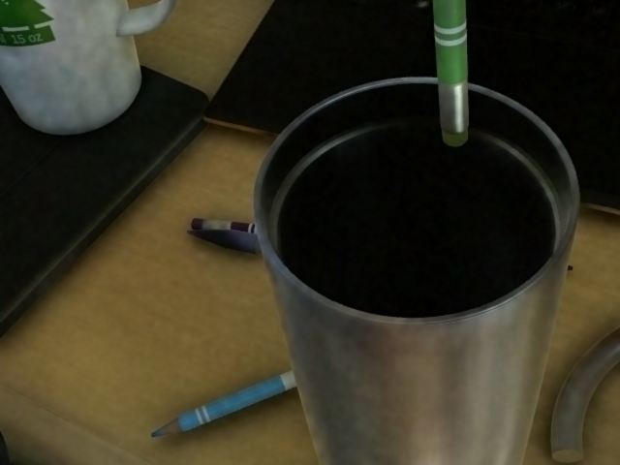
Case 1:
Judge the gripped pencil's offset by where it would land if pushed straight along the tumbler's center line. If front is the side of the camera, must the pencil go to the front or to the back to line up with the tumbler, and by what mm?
To the front, 9.4 mm.
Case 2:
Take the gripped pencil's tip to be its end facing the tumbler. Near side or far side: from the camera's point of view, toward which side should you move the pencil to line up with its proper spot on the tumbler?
Near side
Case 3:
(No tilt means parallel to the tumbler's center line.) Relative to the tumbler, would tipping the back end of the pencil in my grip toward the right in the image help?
Yes
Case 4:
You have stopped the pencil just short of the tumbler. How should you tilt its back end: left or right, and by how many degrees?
Right, 3°
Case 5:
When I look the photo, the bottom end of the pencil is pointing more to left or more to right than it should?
right
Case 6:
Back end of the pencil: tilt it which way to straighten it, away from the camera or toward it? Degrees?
Toward the camera, 7°
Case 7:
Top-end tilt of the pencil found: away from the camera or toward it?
The top end is tilted 7° away from the camera.
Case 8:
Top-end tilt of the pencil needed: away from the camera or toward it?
The top end needs tilting 7° toward the camera.
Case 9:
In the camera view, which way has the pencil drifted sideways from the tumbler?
To the right
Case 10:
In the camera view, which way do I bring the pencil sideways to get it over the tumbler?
To the left
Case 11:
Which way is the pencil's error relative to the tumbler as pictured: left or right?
Right
